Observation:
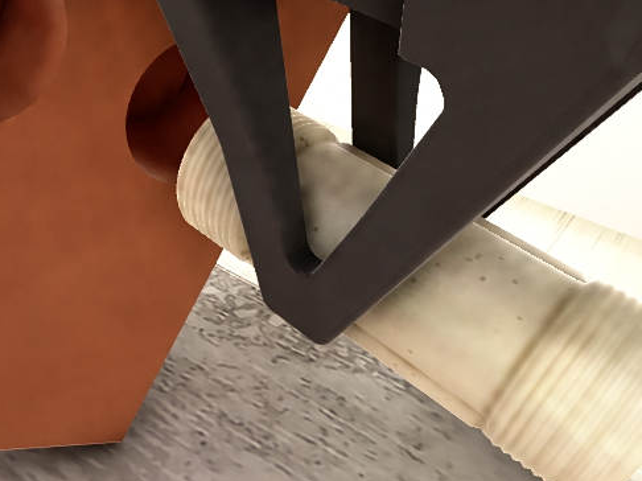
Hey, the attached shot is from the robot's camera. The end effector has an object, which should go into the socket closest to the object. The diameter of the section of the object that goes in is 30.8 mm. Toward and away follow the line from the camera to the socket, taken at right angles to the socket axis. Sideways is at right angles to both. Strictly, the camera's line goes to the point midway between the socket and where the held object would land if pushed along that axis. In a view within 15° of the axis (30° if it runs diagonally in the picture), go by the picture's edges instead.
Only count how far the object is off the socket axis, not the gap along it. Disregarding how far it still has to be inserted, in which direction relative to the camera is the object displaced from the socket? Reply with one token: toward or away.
away
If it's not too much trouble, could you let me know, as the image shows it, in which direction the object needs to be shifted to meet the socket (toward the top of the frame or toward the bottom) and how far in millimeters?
Toward the top of the frame, 3.4 mm
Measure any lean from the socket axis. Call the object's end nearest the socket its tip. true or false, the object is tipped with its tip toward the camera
true
